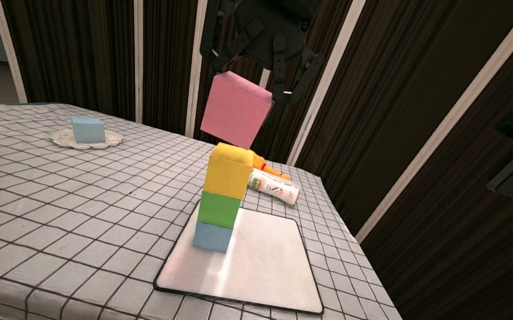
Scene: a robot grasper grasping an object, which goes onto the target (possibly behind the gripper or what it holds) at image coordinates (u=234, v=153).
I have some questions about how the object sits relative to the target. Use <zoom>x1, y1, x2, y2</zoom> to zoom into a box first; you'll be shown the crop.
<zoom>140, 70, 270, 200</zoom>
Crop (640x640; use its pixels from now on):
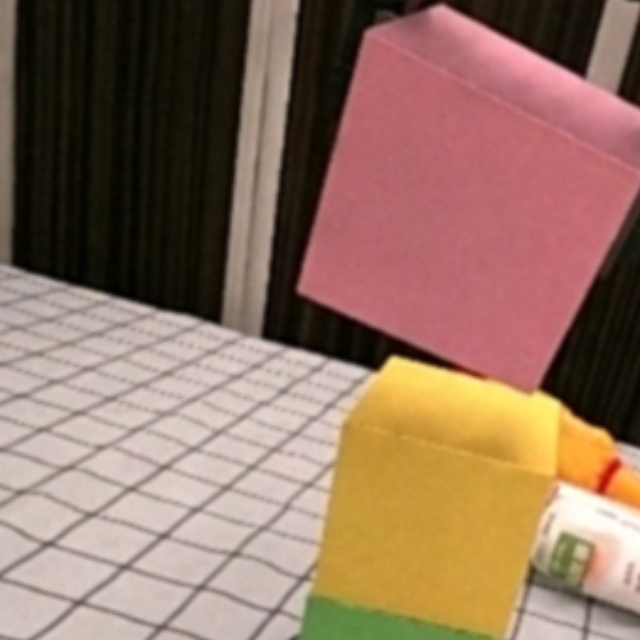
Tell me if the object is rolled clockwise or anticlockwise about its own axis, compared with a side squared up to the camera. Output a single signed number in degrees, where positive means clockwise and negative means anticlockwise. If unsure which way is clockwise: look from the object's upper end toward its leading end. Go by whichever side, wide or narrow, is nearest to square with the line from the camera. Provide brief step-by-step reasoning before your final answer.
Across its leading end, its midline runs from (341, 247) to (547, 343)
Square to the camera, that would run from (338, 250) to (547, 339)
So it's rolled about 4° clockwise
Answer: 4
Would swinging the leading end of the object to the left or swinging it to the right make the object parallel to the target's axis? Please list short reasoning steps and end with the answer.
Leading end at (446, 296)
50 mm back along its center line: (505, 147)
If it were straight, that would be at (483, 131)
The difference has a component of 25.6 px to the right
At about 3.59 px/mm, that's 25.6 / 3.59 = 7.1 mm
Its upper end leans asin(7.1 / 50) = 8° that way, so its leading end points to the left
Answer: right
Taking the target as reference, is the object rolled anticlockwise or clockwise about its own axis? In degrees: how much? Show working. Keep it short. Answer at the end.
Across its leading end, its midline runs from (341, 247) to (547, 343)
Matched to the target, that would run from (340, 248) to (547, 342)
So it's rolled about 1° clockwise
Answer: 1° clockwise
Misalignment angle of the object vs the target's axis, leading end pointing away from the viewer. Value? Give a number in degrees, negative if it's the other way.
13
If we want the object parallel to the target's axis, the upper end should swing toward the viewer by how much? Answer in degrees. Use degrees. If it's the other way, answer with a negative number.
-13
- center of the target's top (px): (465, 409)
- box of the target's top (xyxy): [340, 354, 560, 476]
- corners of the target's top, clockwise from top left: (391, 354), (560, 401), (557, 476), (340, 419)
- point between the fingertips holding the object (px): (481, 209)
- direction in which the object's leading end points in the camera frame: [-0.42, 0.72, 0.55]
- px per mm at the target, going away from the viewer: 1.0
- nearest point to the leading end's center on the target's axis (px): (494, 294)
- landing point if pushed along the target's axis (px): (418, 420)
